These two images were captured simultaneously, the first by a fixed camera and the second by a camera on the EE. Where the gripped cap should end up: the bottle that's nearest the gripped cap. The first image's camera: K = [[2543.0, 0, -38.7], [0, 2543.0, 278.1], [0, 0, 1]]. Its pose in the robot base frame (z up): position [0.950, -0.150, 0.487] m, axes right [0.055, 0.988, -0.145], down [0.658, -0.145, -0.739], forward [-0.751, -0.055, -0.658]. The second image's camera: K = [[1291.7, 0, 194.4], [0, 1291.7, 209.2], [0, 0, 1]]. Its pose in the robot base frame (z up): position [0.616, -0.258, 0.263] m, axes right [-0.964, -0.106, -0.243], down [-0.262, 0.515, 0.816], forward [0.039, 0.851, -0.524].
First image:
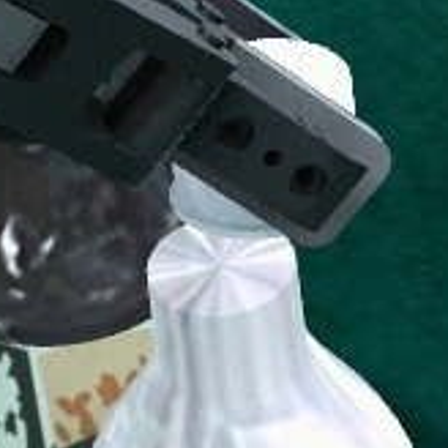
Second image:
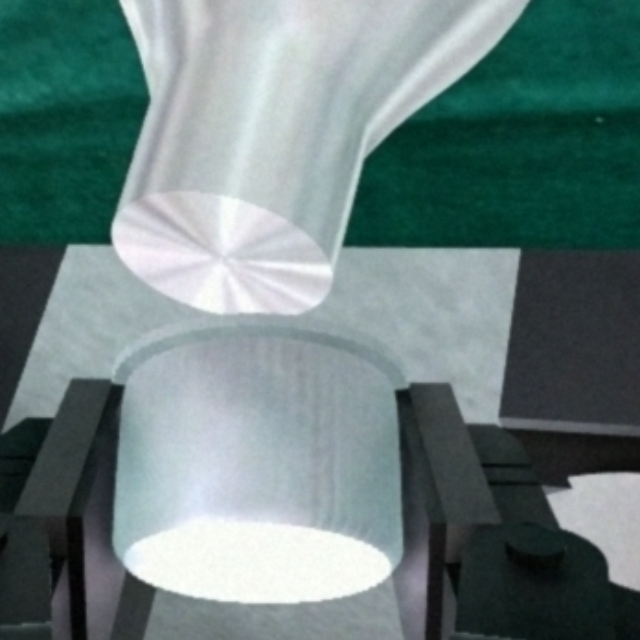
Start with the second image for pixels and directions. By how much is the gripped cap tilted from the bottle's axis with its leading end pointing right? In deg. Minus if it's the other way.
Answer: -12
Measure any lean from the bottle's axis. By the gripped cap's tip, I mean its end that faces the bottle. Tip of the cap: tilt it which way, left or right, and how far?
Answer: 12° to the right
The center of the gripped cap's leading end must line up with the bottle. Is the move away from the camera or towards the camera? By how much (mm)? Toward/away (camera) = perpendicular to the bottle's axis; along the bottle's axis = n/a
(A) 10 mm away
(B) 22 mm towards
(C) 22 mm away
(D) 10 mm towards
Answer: D
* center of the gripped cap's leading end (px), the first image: (269, 189)
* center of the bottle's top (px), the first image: (221, 264)
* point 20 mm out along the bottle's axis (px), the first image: (211, 176)
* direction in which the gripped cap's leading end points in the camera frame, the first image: [0.16, 0.86, 0.49]
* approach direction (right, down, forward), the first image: [0.15, 0.74, 0.66]
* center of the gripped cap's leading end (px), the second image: (259, 380)
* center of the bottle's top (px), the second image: (220, 260)
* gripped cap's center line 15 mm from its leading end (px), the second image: (257, 504)
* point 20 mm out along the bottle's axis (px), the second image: (176, 417)
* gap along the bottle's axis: 8 mm
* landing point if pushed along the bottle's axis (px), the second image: (274, 318)
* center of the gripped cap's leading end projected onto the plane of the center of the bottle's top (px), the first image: (272, 225)
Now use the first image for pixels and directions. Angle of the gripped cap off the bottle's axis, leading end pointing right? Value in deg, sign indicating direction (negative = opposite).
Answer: +1
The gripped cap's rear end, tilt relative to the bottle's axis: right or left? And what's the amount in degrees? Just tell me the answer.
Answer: 1° left
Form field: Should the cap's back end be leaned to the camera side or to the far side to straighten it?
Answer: The back end should be leaned 12° to the camera side.
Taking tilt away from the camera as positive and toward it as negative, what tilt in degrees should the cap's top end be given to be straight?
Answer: -12°
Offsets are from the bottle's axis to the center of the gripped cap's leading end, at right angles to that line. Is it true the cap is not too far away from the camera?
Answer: No
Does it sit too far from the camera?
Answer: Yes.
